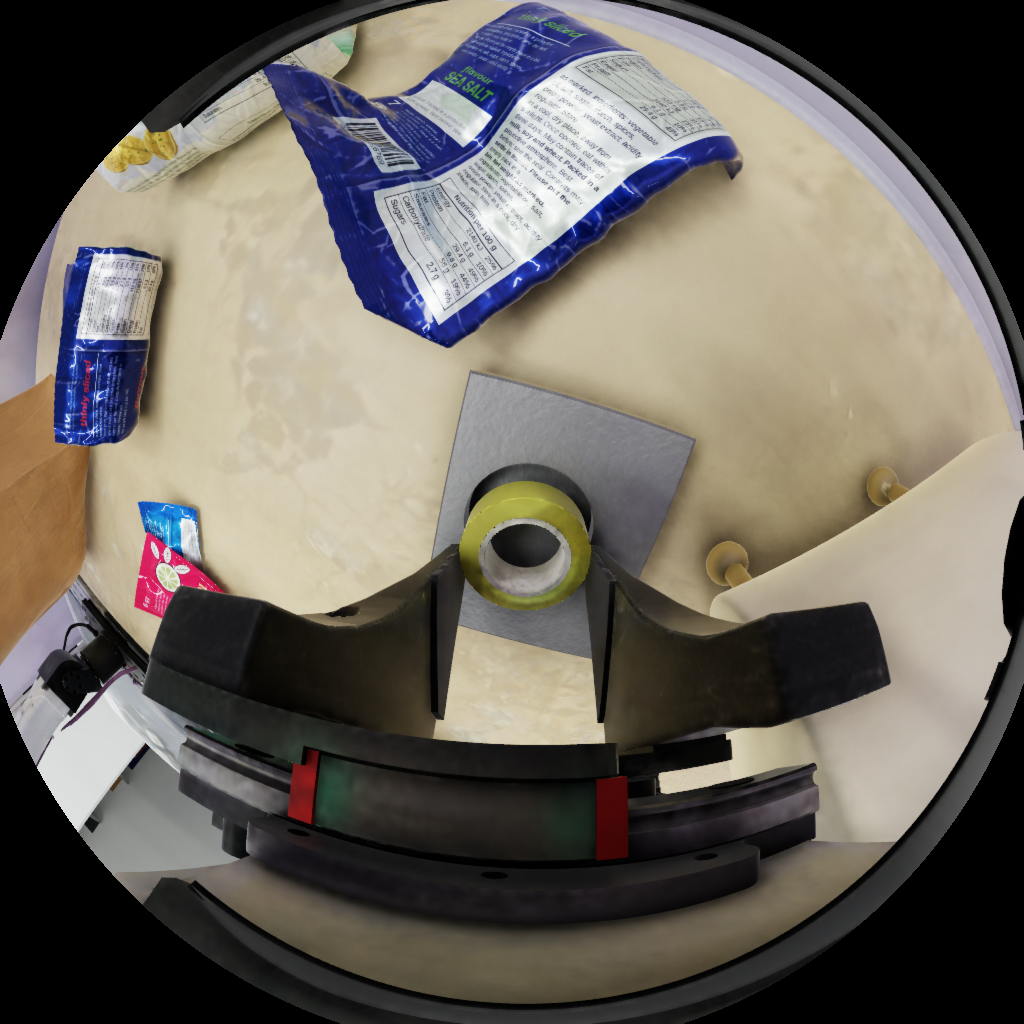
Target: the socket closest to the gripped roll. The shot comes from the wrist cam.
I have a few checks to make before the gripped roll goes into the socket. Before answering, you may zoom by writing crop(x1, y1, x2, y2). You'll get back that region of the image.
crop(400, 410, 640, 650)
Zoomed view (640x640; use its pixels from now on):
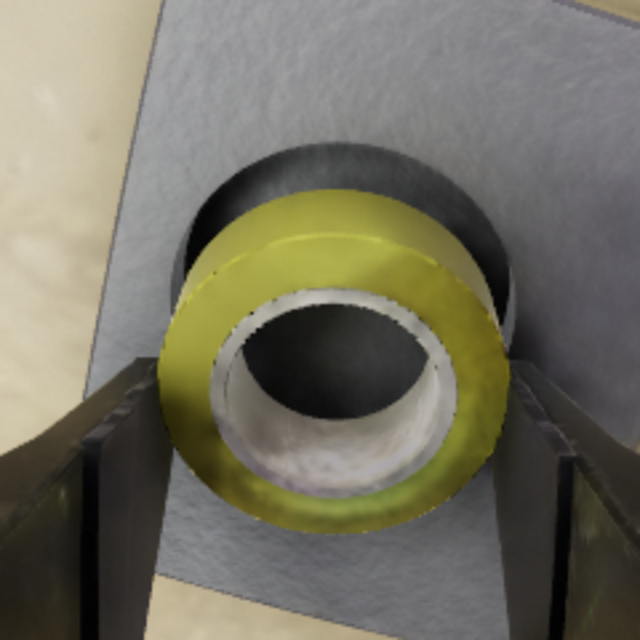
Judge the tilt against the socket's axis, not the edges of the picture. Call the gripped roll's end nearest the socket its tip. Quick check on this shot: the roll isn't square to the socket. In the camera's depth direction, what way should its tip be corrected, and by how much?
Away from the camera, 3°
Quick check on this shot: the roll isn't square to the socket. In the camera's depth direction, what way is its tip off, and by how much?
Toward the camera, 3°
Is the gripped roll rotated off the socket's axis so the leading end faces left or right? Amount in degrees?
Left, 4°
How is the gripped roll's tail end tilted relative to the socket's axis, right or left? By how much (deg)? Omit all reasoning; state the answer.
Right, 4°
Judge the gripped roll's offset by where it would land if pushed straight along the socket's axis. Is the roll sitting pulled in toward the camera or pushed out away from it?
Pushed out away from the camera, 3.4 mm.
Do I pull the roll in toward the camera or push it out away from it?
Pull it in toward the camera, 3.4 mm.
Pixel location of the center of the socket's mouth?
(340, 312)
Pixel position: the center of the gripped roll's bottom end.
(335, 340)
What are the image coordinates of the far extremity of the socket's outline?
(315, 457)
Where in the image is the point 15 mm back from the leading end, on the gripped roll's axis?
(333, 392)
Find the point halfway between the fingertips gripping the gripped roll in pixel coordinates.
(334, 345)
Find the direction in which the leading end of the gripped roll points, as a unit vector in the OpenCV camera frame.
[0.05, -0.42, 0.91]
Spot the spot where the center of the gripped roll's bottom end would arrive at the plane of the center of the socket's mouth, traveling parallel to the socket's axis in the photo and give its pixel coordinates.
(337, 332)
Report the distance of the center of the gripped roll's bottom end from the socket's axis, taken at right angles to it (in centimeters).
0.34 cm
